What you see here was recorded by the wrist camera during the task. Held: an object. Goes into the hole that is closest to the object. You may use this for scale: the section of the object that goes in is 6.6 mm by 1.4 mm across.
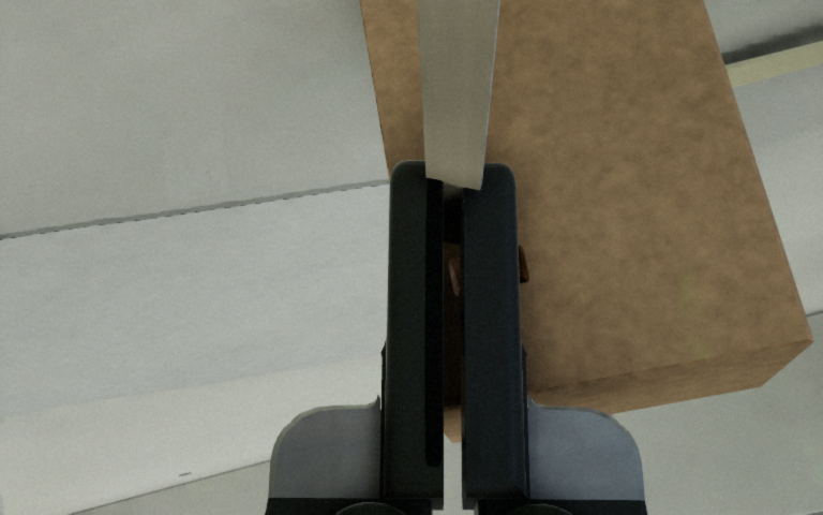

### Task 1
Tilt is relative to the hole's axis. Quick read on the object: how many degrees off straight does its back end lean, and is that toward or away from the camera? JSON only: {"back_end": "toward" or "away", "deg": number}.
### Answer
{"back_end": "toward", "deg": 2}
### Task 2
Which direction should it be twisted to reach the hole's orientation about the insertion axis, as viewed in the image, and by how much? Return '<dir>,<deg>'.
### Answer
counterclockwise,22
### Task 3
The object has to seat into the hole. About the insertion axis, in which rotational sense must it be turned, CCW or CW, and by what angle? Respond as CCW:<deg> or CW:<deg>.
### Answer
CCW:22
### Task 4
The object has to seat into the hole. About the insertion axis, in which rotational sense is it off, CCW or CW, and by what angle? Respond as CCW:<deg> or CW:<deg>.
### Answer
CW:22
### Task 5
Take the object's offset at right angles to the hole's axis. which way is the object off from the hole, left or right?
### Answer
left
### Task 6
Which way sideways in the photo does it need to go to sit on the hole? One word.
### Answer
right
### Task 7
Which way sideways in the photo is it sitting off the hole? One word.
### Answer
left
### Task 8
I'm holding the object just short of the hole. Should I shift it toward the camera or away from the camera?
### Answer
I should shift it toward the camera.
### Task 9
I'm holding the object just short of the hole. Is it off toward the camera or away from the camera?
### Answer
It's off away from the camera.
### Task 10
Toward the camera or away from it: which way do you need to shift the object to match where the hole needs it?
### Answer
Toward
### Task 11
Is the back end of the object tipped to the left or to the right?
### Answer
right
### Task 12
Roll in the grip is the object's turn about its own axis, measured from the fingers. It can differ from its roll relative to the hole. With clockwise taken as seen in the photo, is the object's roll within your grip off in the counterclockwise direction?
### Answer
No
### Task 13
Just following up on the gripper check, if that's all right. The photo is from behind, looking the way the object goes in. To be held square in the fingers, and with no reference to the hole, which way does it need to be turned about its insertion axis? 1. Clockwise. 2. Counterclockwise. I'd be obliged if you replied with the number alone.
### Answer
2
